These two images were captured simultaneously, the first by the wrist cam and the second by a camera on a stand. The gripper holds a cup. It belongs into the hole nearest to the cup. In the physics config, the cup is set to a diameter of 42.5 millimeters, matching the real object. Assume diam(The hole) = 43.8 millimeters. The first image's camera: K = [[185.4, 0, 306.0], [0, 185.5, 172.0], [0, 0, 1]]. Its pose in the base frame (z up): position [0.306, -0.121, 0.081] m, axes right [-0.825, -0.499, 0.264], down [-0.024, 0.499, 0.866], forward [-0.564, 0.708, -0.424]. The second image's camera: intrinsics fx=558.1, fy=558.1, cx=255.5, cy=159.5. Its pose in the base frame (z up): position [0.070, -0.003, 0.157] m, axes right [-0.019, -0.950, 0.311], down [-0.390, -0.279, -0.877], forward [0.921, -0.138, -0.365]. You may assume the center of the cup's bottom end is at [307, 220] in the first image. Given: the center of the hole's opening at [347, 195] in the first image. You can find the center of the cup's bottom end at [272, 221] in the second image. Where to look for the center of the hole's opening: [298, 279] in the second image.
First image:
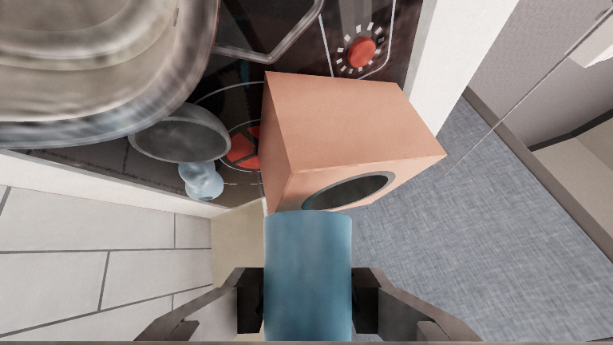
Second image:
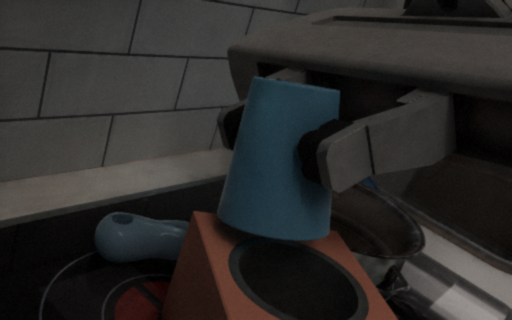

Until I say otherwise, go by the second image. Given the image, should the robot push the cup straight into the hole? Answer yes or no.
No. Swing the cup's tail end 11.4 deg to the right and 10.5 deg nearer to the camera, pivoting on its leading end. Shift the cup 16.4 mm to the right and 18.1 mm nearer to the camera. Then push it straight in.
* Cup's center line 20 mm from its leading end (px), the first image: [307, 265]
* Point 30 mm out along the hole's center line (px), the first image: [370, 254]
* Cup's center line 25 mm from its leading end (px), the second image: [284, 157]
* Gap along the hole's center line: 7.7 mm
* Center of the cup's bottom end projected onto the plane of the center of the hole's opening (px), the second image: [266, 238]
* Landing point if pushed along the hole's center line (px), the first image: [303, 205]
